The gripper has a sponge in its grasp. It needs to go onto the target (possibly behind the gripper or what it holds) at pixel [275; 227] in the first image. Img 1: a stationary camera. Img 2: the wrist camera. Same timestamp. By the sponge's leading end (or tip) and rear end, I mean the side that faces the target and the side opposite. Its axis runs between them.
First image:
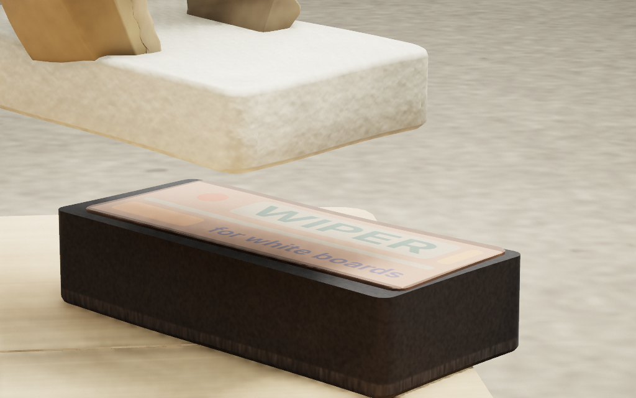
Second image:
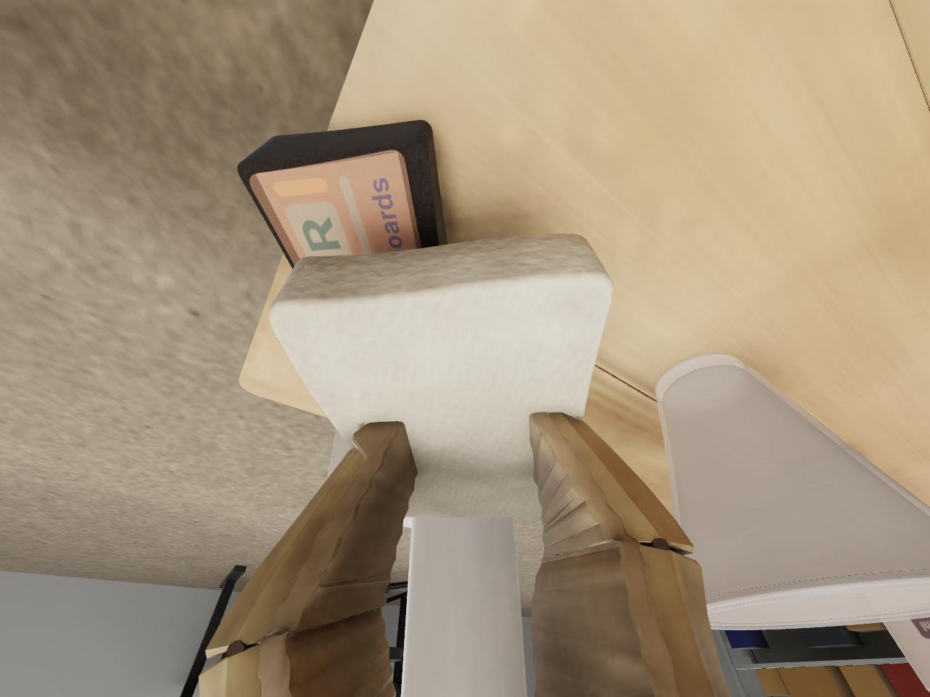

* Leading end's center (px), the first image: (176, 107)
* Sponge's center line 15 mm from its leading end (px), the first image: (176, 51)
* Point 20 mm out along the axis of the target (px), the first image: (275, 157)
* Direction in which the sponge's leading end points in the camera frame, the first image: [-0.03, 0.96, 0.29]
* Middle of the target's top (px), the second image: (383, 321)
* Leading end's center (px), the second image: (461, 396)
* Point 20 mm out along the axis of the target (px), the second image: (376, 355)
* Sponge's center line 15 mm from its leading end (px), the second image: (462, 433)
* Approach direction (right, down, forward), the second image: [-0.01, -0.72, 0.70]
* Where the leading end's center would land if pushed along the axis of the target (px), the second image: (461, 324)
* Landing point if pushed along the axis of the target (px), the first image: (178, 246)
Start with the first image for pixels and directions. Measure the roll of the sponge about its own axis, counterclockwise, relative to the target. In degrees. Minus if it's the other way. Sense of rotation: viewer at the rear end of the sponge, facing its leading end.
+2
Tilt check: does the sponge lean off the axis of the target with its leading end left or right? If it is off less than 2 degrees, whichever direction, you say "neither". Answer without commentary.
neither
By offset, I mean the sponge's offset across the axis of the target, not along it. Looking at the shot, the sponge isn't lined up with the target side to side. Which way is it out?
Left
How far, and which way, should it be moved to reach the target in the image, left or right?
27 mm right
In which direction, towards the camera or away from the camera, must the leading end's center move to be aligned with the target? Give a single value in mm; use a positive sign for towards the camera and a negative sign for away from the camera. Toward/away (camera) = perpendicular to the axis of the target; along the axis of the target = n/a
-19
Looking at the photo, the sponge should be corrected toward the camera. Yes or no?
No
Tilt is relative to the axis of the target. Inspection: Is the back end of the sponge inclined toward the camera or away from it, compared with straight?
The back end is inclined 3° toward the camera.
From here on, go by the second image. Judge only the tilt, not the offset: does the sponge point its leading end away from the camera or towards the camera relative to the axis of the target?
Away
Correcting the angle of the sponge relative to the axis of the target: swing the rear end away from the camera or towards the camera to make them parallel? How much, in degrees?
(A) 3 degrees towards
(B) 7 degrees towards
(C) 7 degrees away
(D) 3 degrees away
D
